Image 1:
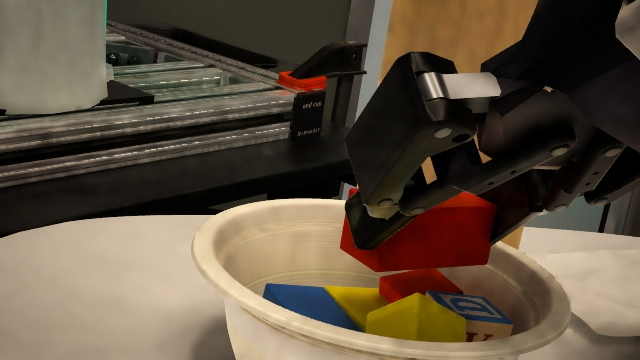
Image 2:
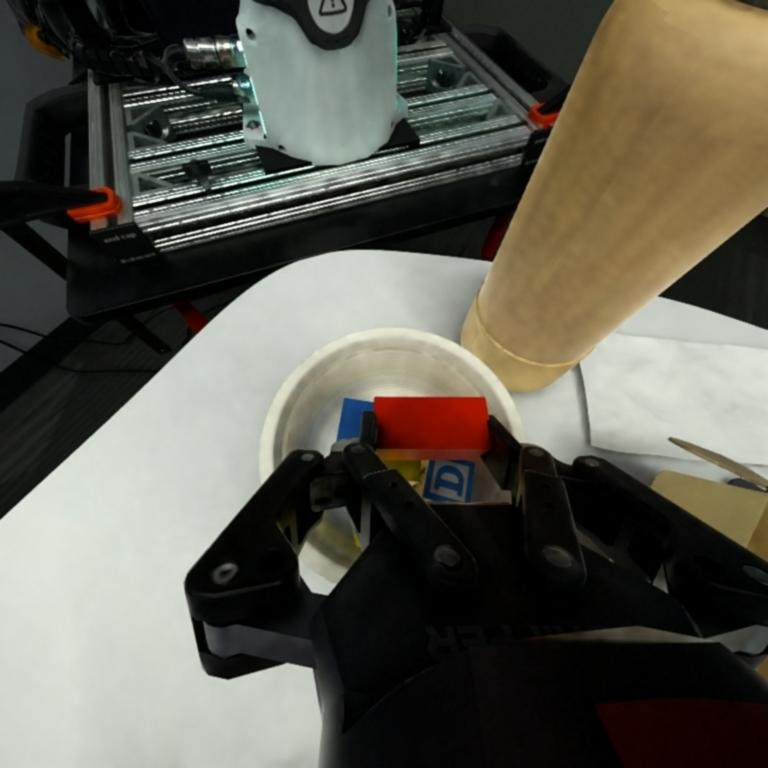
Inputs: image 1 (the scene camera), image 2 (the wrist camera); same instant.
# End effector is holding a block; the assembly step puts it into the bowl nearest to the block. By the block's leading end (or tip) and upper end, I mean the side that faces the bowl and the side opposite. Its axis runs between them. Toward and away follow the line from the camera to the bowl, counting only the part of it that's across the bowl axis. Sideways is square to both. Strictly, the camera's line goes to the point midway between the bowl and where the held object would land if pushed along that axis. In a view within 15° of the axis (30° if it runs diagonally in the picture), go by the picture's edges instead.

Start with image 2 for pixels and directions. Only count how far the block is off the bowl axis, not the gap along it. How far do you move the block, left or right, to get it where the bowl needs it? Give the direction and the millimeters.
15.3 mm left
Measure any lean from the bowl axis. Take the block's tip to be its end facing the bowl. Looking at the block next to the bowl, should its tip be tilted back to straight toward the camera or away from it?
Its tip should be tilted back away from the camera.
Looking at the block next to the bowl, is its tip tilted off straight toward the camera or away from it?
Its tip is tilted off toward the camera.
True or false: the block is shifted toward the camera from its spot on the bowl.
False
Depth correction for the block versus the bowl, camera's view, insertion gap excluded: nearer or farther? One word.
nearer
